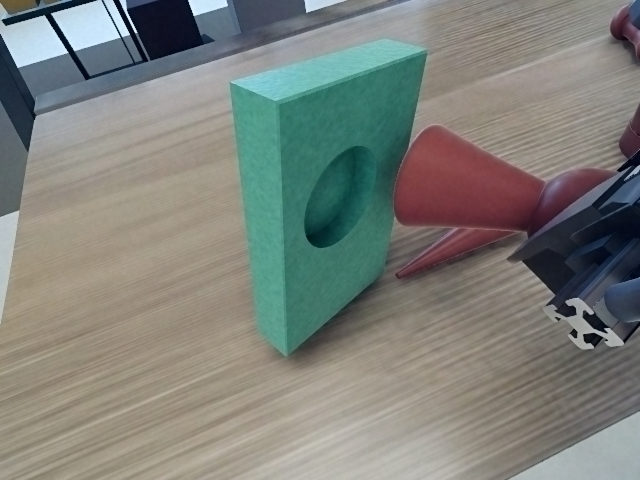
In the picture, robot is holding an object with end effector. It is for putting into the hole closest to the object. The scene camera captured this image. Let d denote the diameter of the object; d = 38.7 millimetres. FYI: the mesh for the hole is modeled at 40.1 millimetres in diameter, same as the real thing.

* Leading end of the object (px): (417, 175)
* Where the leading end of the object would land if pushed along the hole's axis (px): (386, 161)
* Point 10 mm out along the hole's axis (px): (364, 210)
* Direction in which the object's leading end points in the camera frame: [-0.77, -0.35, 0.53]
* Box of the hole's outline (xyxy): [304, 146, 376, 247]
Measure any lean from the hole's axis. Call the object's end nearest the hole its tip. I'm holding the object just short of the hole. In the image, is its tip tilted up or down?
Down
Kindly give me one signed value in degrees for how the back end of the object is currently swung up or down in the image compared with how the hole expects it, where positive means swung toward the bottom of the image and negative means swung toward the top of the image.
-7°
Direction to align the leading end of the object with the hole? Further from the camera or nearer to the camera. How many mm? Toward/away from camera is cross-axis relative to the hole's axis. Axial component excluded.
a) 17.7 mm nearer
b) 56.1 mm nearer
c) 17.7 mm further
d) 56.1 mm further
a
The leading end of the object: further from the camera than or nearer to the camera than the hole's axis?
Further
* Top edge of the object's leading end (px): (436, 126)
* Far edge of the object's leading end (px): (432, 185)
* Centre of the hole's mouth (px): (342, 199)
